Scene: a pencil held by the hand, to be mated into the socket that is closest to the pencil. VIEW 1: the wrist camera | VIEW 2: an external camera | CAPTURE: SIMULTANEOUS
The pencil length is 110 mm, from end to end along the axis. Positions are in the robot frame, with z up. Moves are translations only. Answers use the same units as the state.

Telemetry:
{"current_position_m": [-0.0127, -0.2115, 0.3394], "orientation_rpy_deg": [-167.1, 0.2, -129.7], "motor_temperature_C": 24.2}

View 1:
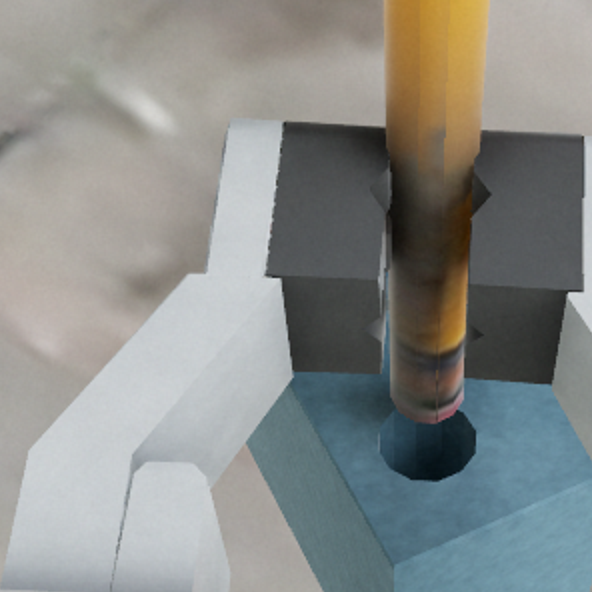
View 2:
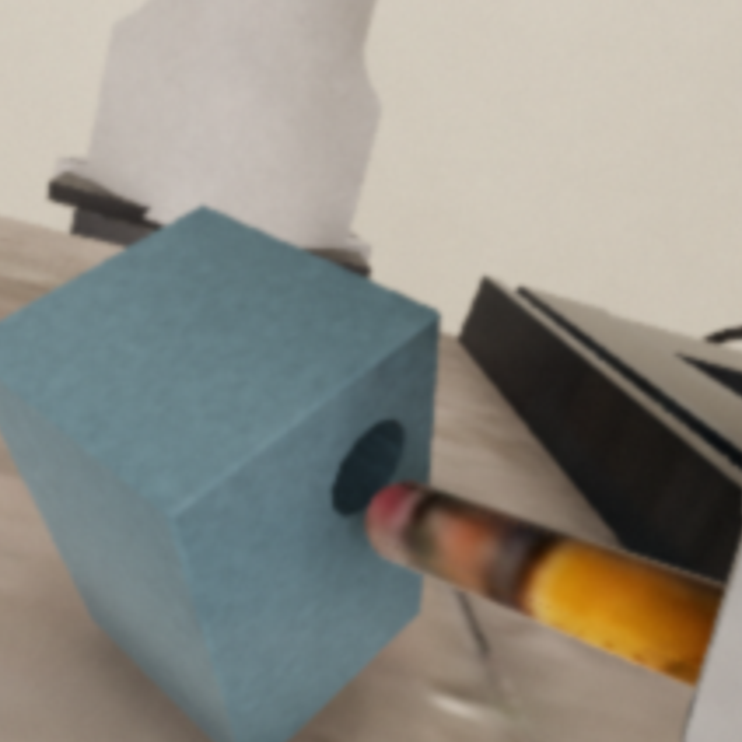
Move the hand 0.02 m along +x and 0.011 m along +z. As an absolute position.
[0.0073, -0.2115, 0.3504]

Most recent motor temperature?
24.2 C
